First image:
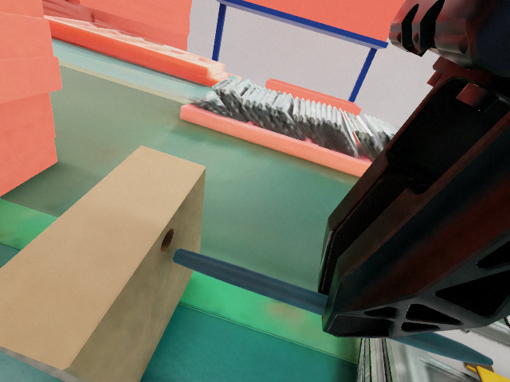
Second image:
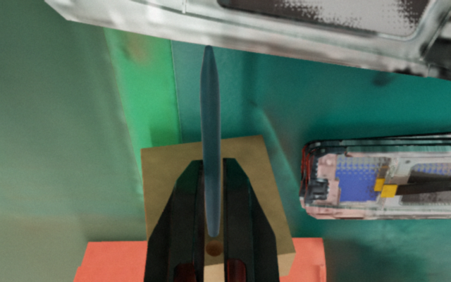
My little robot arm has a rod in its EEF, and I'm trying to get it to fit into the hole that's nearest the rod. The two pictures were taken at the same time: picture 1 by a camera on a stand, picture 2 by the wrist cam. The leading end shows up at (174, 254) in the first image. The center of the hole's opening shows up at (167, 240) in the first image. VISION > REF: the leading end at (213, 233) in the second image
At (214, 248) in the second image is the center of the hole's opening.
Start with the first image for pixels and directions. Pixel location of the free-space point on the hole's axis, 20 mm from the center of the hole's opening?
(224, 260)
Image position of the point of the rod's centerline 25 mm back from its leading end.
(242, 277)
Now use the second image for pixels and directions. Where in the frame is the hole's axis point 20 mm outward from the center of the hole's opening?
(215, 228)
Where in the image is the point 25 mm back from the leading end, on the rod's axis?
(212, 206)
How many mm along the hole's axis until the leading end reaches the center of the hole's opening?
2.7 mm
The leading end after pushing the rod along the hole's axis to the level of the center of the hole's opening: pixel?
(213, 236)
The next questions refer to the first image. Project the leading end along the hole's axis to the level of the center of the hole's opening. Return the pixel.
(167, 251)
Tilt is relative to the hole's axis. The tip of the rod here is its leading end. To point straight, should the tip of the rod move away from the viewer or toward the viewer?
away
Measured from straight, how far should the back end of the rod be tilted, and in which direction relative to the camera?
2°, toward the camera
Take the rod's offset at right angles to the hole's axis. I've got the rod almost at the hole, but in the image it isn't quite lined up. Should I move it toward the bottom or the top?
top
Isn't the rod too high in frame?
No
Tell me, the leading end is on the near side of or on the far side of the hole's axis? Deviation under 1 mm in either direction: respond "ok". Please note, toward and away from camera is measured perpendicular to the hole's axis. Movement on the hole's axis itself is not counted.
Far side
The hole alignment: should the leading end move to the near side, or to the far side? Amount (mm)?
Near side, 5.4 mm
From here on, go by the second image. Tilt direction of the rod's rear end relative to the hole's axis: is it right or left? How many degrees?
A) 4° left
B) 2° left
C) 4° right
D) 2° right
B
